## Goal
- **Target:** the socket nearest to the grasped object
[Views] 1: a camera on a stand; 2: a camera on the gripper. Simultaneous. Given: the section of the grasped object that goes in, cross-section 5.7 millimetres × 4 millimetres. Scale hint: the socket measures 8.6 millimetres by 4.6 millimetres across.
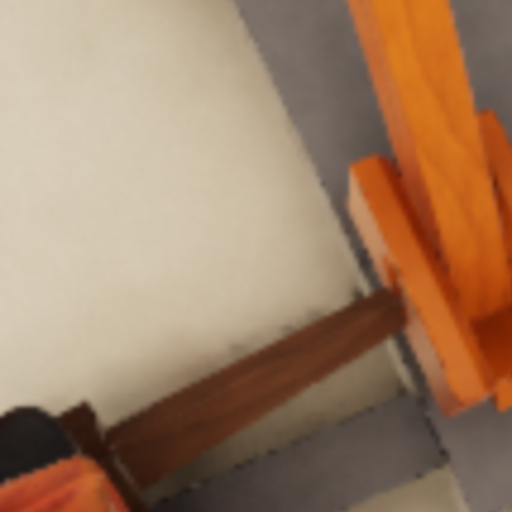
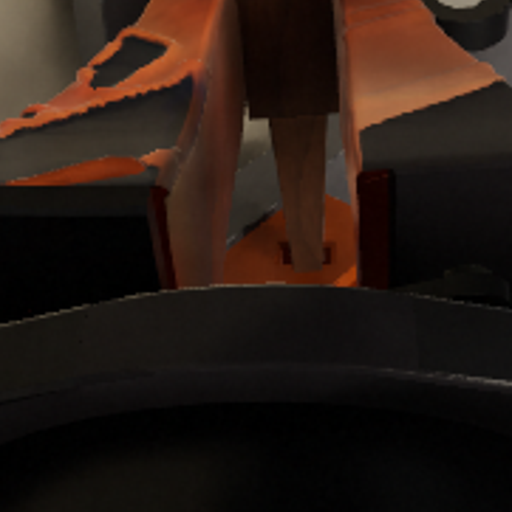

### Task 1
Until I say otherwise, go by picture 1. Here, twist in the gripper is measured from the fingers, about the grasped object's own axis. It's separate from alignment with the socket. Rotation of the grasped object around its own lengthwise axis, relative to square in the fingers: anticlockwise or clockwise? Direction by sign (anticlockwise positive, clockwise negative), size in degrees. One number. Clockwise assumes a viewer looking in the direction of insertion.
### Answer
3
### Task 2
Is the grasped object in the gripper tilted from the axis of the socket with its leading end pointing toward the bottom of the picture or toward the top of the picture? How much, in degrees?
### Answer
up, 5 deg
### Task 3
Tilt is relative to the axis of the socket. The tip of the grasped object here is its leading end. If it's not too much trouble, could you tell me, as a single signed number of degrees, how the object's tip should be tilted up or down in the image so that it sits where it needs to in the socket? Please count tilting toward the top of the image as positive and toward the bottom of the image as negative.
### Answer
-5°
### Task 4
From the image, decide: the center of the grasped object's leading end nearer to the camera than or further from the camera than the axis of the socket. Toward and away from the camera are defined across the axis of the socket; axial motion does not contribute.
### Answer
nearer
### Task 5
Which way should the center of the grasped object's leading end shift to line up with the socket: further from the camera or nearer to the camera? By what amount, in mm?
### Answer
further, 3.2 mm
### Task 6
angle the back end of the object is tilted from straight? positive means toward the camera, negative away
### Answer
+5°
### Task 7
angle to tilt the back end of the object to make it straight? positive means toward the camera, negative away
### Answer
-5°
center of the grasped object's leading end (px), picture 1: (398, 305)
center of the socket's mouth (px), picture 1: (396, 285)
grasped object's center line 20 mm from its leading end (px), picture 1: (260, 382)
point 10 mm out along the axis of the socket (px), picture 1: (326, 316)
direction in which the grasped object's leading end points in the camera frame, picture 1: [0.87, -0.49, 0.06]
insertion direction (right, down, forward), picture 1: [0.91, -0.42, -0.02]
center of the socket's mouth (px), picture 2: (306, 253)
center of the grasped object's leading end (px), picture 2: (307, 264)
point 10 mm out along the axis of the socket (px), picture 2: (303, 210)
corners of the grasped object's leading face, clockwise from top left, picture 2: (292, 256), (321, 254), (323, 271), (293, 274)
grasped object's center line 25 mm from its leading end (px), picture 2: (300, 162)
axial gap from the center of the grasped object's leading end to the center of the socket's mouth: 1.2 mm
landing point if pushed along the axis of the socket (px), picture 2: (307, 269)
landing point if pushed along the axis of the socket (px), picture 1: (406, 301)
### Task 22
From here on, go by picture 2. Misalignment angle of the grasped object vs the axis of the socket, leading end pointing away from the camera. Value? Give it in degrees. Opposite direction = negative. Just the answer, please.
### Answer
7
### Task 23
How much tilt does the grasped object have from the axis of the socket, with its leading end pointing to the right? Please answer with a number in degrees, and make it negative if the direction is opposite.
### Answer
0
